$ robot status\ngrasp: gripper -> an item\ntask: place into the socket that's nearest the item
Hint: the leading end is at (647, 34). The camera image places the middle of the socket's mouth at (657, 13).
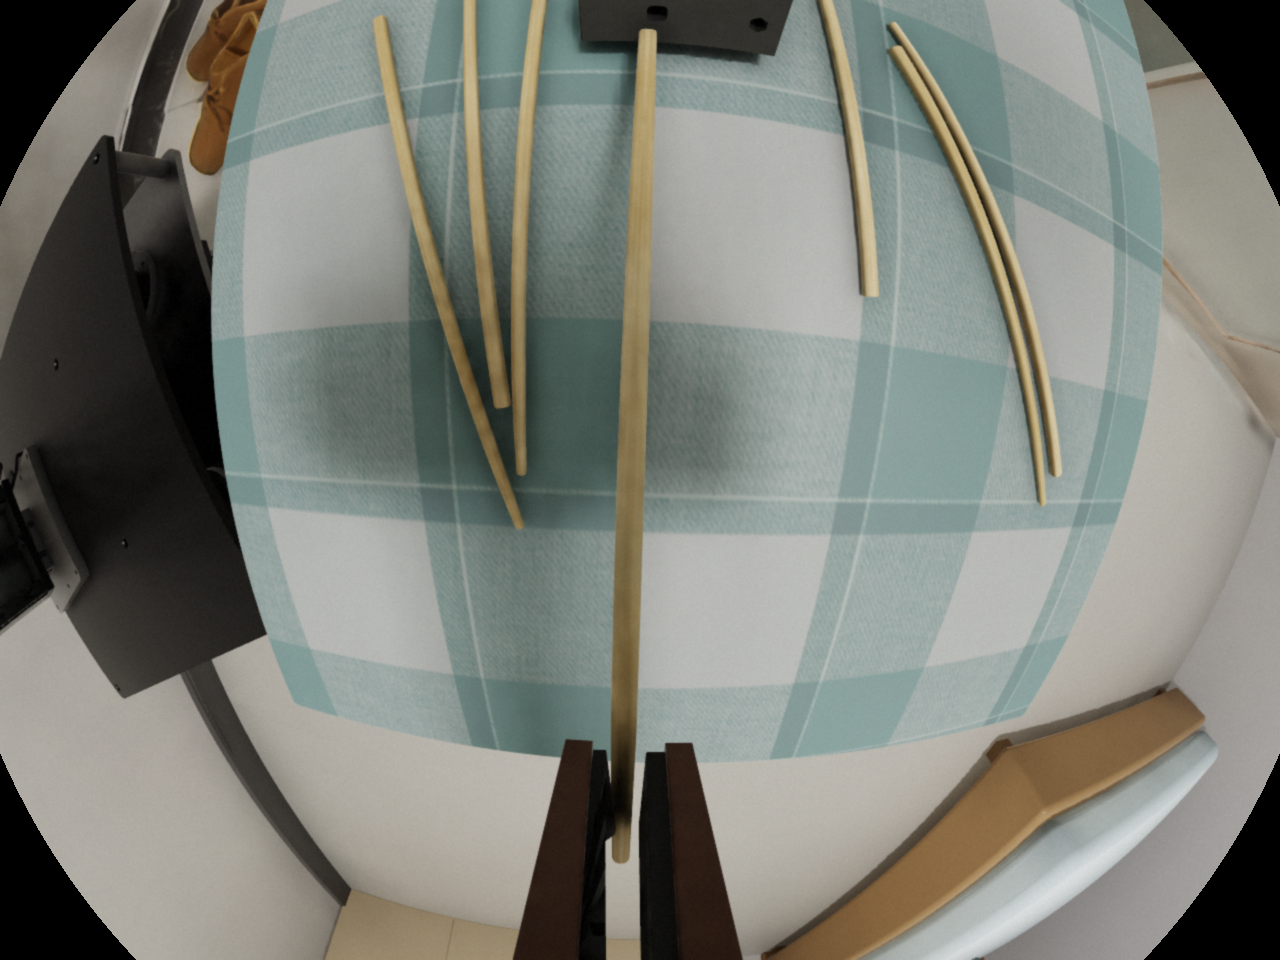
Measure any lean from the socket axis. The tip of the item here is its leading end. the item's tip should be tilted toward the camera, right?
yes

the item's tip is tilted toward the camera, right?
no

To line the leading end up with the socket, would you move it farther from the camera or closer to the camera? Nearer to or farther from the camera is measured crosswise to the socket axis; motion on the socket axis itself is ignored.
Closer

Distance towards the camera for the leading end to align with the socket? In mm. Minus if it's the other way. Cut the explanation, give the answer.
5.2

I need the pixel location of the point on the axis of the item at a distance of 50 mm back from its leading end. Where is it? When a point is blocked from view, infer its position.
(643, 136)

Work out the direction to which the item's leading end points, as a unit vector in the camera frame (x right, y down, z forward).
[0.03, -0.99, 0.11]

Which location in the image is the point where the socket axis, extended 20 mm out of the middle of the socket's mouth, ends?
(656, 46)

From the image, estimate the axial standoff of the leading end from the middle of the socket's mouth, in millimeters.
5.3 mm

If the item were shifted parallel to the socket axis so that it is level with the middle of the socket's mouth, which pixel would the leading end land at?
(648, 26)
